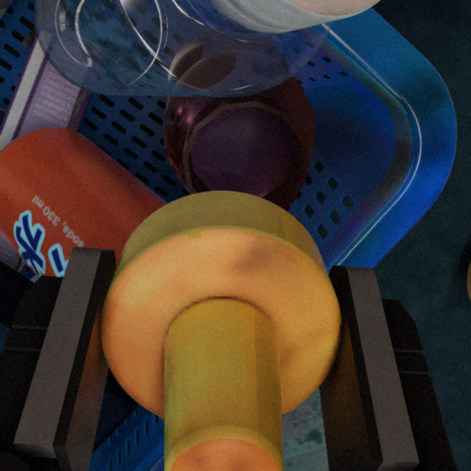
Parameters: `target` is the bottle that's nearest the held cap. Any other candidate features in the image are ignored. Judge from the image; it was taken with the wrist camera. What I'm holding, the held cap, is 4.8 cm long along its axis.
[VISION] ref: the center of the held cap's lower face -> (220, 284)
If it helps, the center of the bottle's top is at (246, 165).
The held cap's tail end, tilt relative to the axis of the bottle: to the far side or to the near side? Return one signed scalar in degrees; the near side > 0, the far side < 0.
-1

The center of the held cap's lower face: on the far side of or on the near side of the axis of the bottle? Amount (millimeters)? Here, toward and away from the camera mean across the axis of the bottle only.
Far side, 8.6 mm

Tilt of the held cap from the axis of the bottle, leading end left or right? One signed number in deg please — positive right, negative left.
1
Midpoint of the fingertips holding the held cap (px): (220, 310)
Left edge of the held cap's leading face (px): (119, 295)
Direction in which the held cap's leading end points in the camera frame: [-0.03, -0.42, 0.91]
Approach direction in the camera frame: [-0.04, -0.40, 0.92]
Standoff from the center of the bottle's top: 51.3 mm
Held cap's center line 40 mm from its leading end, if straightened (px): (226, 429)
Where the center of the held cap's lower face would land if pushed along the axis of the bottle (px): (217, 198)
